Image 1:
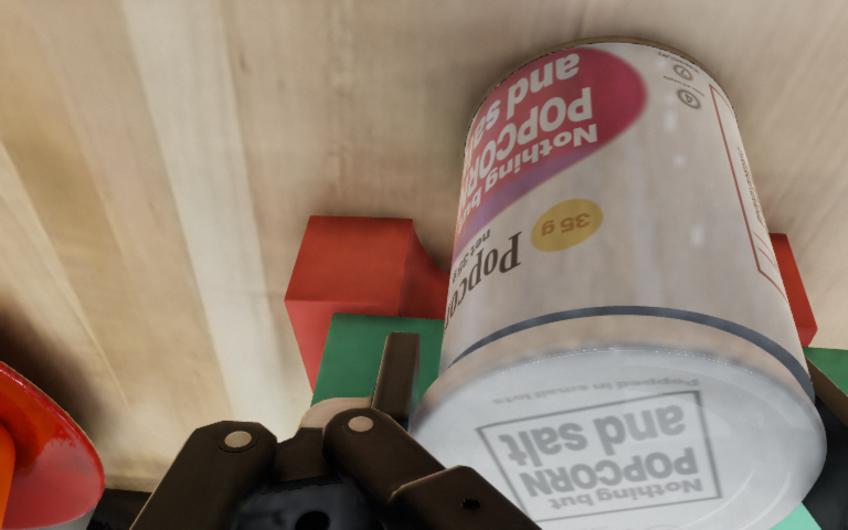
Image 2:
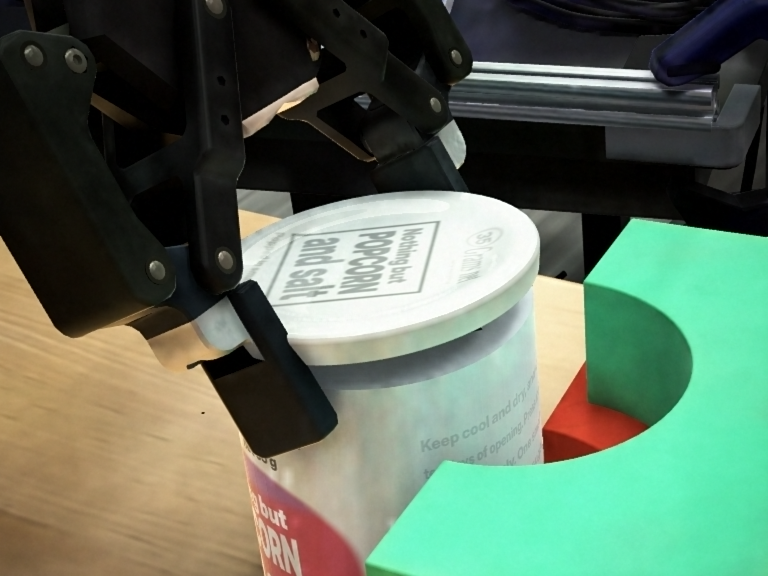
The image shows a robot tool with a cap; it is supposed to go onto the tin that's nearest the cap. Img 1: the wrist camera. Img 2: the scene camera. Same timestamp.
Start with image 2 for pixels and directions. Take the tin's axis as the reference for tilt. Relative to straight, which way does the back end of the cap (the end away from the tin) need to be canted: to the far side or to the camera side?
Camera side
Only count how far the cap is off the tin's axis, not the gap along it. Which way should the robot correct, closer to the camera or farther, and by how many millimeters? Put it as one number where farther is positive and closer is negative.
+3.2 mm
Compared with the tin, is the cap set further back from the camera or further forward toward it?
Further forward
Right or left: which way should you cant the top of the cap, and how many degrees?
Right, 3.6 degrees
